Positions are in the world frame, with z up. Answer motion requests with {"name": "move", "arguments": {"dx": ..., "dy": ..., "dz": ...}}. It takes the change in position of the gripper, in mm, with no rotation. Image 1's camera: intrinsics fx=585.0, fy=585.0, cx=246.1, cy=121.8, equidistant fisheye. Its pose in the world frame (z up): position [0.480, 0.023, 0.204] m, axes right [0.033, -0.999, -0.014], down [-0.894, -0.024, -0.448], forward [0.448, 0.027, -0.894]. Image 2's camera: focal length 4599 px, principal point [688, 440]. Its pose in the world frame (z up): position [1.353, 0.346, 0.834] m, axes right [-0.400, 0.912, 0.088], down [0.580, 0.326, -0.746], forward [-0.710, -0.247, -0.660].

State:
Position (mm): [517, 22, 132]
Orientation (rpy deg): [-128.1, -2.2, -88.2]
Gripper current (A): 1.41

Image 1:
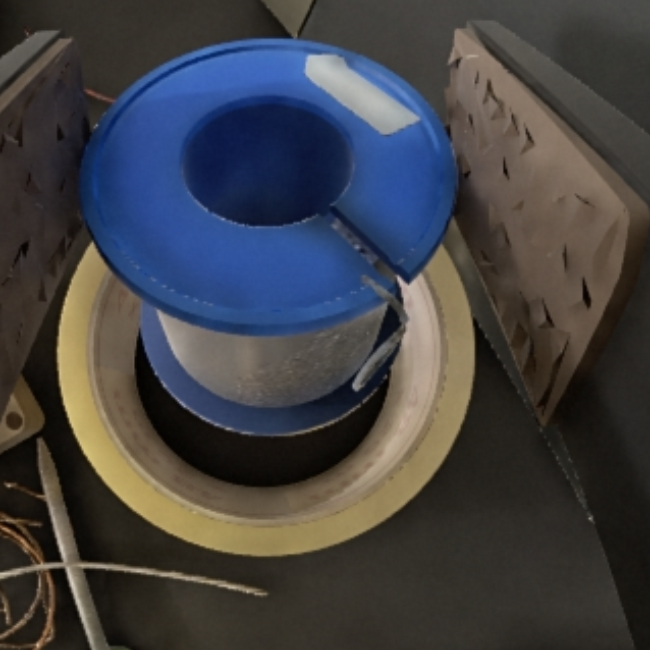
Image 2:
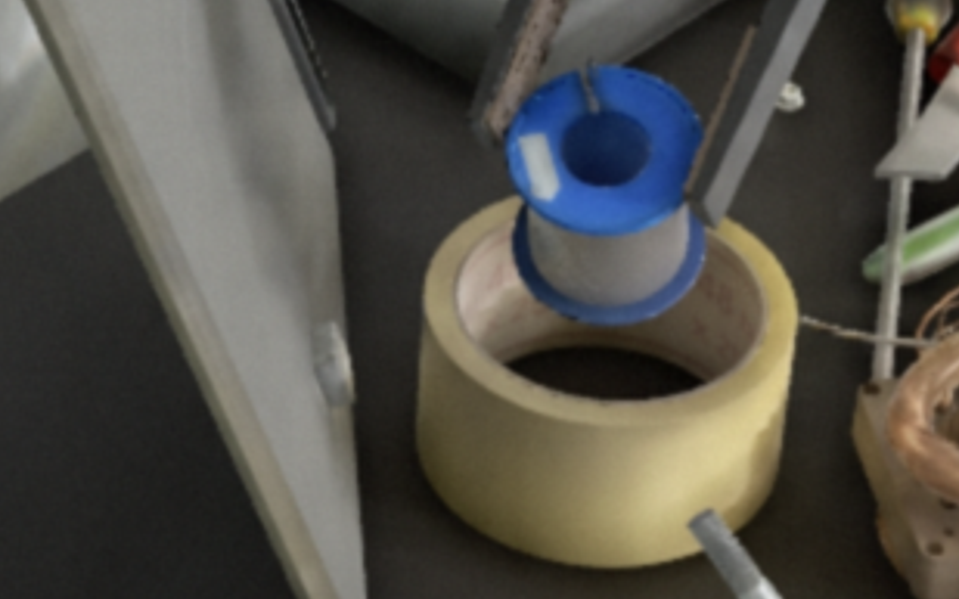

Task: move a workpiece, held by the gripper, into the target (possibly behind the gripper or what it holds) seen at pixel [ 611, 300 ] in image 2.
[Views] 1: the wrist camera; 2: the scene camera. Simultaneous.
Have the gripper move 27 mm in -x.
{"name": "move", "arguments": {"dx": -27, "dy": 0, "dz": 0}}
